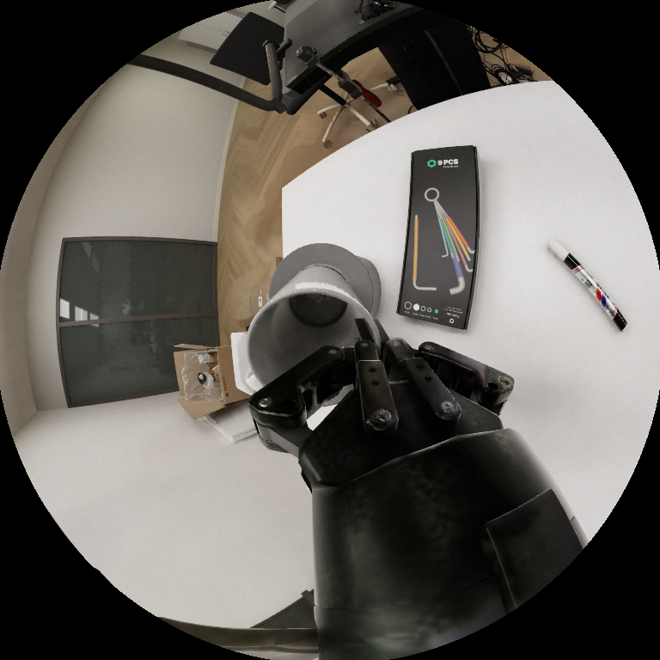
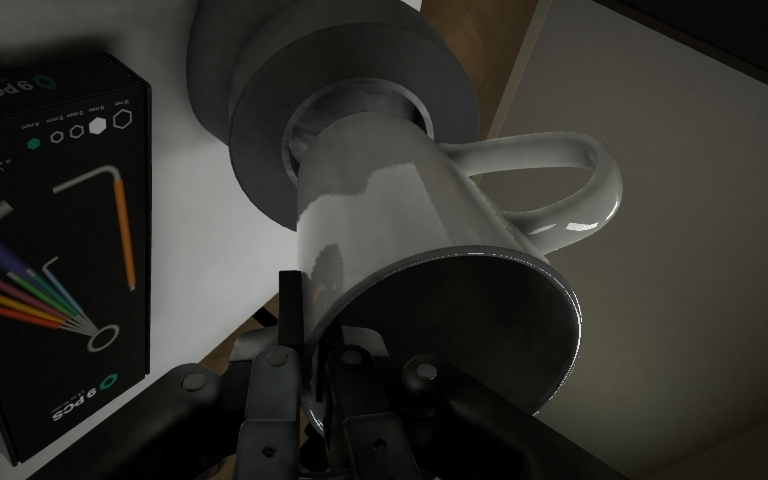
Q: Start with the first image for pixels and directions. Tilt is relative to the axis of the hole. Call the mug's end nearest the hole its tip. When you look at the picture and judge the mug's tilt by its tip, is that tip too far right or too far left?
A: The tip is too far left.

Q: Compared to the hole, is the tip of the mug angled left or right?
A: Left.

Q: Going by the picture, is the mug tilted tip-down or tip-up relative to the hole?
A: tip-up

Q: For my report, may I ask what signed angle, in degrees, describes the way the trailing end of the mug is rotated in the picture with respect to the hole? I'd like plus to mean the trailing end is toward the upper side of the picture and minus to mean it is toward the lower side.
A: -11.7°

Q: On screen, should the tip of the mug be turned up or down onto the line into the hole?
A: down
